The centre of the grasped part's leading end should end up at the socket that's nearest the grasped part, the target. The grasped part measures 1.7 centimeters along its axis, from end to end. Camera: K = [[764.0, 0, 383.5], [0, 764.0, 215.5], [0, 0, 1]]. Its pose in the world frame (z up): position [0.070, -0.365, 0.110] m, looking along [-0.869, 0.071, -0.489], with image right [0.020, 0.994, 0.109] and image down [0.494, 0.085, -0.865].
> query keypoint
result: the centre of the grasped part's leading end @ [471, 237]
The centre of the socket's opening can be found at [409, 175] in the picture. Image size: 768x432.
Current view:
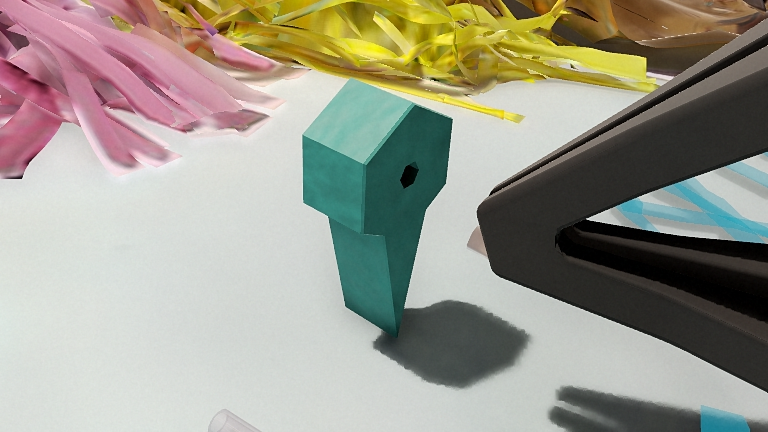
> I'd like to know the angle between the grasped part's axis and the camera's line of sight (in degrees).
82

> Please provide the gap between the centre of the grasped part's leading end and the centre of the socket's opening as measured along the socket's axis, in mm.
16.3

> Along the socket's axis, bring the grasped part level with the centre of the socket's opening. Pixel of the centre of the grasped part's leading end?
[406, 204]

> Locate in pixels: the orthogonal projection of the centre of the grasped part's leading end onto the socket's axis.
[477, 206]

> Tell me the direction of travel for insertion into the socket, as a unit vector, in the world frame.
[-0.66, -0.75, 0.00]

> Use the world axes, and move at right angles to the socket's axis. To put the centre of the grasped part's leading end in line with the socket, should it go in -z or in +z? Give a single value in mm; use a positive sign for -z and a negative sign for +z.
-6.8

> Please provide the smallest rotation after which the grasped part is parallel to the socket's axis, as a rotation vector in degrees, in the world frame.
[7, -6, -14]

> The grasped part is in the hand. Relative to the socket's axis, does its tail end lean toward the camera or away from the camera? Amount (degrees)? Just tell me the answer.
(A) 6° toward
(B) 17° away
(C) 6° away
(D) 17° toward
B

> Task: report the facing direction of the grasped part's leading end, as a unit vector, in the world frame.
[-0.45, -0.88, 0.16]

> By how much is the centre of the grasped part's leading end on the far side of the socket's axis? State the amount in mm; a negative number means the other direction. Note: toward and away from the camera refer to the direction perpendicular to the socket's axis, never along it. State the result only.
+3.9

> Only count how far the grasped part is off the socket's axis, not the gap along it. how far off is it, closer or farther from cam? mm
farther, 3.9 mm

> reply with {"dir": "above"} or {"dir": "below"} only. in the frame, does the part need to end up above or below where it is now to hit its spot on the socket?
{"dir": "above"}

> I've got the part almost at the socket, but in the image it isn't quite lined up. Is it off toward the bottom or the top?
bottom
